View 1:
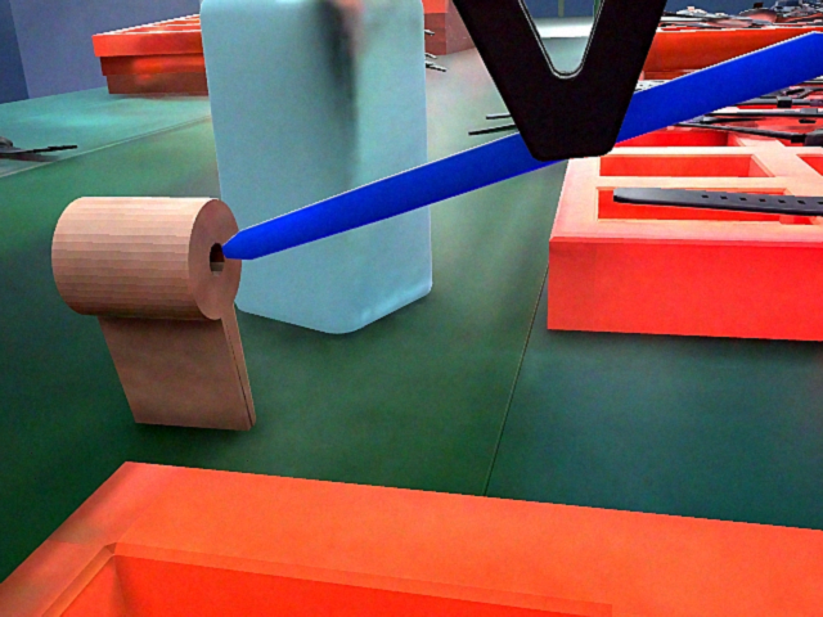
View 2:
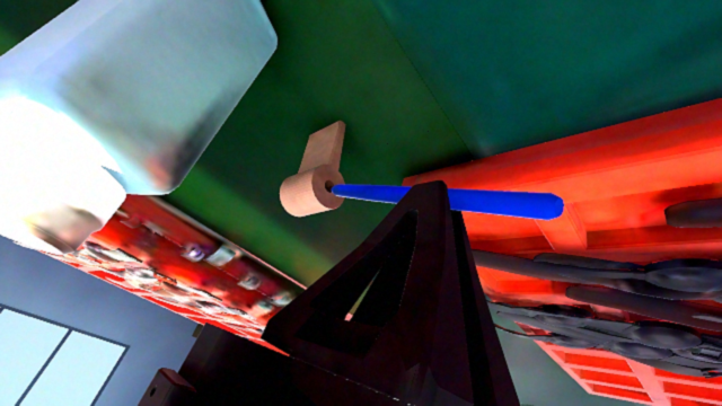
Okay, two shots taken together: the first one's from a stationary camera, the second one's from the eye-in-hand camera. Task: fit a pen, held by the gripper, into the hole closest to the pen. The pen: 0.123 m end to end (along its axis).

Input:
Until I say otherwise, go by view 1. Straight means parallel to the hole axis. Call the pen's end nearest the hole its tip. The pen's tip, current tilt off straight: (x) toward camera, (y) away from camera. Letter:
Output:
y
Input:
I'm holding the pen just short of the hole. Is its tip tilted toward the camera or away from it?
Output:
Away from the camera.
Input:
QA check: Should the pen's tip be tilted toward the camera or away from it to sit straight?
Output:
The tip should be tilted 4° toward the camera.
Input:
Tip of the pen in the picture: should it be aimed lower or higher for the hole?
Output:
higher
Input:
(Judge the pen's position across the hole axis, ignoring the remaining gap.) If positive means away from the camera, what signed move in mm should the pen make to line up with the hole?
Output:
+2.1 mm
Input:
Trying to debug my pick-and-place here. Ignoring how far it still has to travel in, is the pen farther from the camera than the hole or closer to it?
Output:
Closer
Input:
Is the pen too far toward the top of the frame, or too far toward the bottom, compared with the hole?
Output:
Too far toward the top
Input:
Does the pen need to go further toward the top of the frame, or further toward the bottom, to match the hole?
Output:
Further toward the bottom
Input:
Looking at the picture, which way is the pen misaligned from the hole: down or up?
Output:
Up
